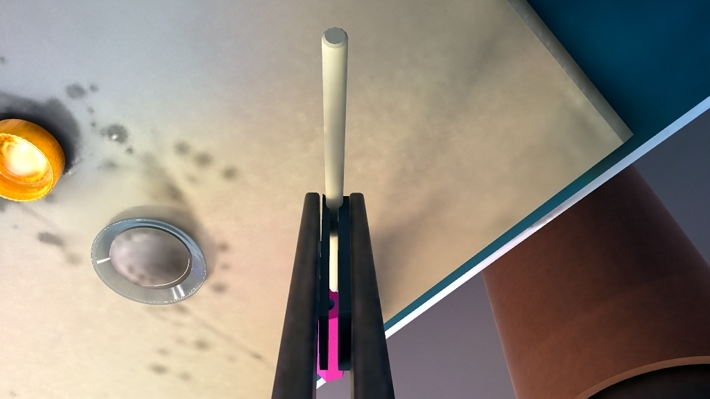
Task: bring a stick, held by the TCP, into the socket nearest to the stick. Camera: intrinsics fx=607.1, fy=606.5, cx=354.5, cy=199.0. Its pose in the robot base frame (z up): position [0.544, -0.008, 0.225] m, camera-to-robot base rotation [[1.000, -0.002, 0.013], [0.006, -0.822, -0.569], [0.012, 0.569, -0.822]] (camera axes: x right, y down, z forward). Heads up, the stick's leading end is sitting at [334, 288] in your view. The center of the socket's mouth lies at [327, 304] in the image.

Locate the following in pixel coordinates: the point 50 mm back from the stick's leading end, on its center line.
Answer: [334, 245]
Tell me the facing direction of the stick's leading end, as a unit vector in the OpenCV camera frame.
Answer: [-0.03, 0.41, 0.91]
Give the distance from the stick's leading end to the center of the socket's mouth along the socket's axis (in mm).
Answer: 9.1 mm
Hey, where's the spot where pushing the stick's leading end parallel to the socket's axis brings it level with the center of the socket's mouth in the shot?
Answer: [334, 299]
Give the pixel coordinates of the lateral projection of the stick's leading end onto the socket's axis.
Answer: [327, 292]
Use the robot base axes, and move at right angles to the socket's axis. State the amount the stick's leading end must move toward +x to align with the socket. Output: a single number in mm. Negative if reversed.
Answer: -2.8
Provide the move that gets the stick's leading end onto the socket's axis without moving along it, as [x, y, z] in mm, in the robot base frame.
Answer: [-2.8, -0.6, 2.0]
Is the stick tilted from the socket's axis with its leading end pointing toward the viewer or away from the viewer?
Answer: away
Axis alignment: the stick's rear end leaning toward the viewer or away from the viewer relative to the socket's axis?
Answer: toward
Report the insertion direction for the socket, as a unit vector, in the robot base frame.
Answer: [0.00, -0.96, -0.28]
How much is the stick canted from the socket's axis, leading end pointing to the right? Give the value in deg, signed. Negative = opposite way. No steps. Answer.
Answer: 0
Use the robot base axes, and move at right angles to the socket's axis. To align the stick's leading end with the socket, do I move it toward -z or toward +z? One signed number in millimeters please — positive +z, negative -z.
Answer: 2.0
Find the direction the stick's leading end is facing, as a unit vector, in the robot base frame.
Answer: [-0.02, -0.86, -0.52]
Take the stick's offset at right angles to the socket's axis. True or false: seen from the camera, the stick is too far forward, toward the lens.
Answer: False
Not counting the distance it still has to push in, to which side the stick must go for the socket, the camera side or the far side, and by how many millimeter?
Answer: To the camera side, 1.9 mm.
